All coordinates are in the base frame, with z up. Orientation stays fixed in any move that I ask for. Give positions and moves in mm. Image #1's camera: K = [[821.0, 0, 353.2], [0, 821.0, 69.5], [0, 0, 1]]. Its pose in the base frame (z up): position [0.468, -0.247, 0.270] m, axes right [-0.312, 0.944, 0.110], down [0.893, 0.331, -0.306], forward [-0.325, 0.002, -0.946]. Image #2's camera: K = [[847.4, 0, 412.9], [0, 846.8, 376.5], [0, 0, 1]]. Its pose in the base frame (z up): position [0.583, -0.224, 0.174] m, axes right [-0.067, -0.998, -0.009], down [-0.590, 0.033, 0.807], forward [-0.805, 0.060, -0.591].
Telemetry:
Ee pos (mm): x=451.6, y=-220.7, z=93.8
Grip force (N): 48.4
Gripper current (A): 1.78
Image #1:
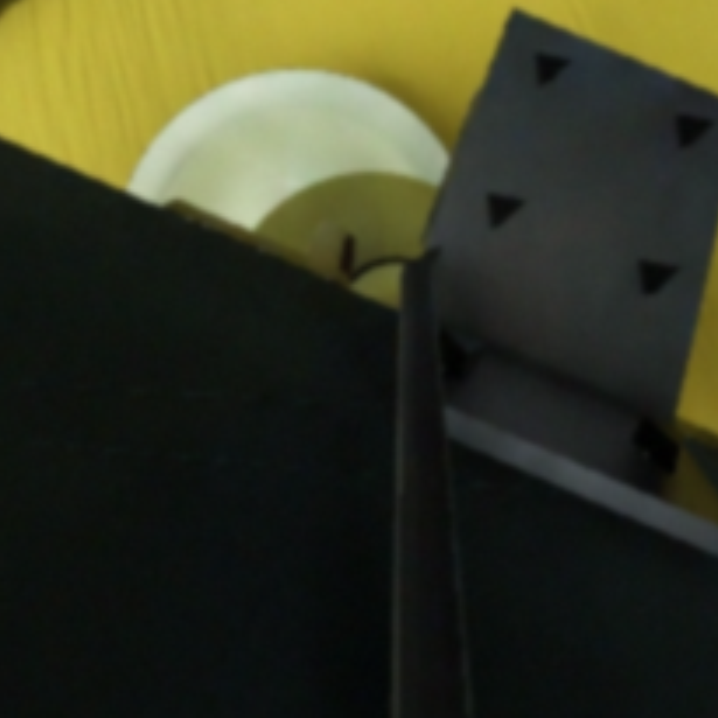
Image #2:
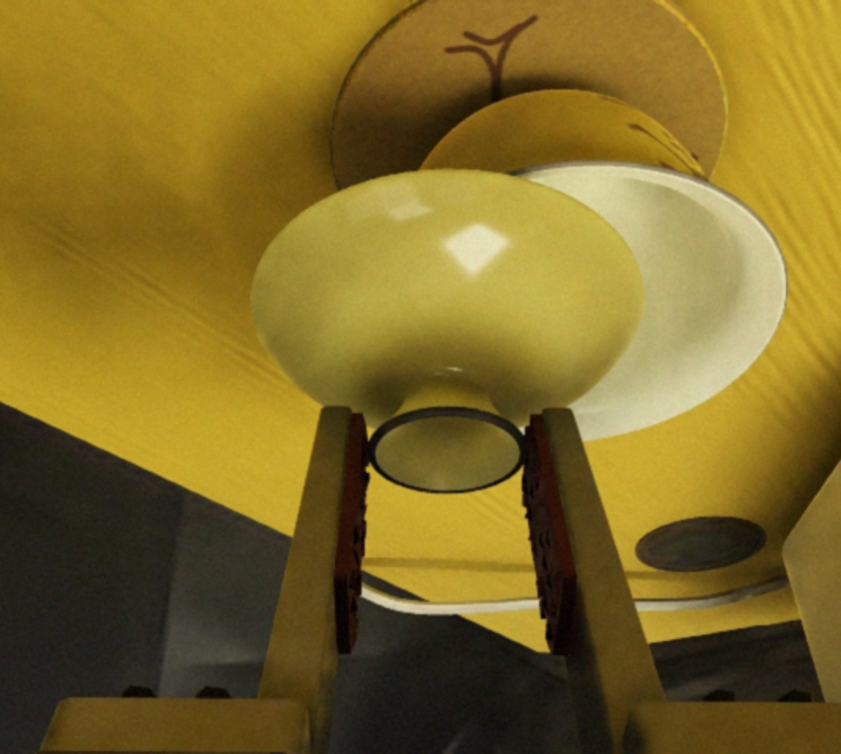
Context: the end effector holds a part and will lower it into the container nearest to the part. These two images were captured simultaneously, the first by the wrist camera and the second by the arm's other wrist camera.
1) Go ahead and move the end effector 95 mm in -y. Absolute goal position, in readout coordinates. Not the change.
x=451.6, y=-315.7, z=93.8

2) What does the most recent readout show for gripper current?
1.78 A

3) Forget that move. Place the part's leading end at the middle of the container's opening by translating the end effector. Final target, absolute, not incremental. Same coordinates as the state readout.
x=437.0, y=-244.6, z=86.5
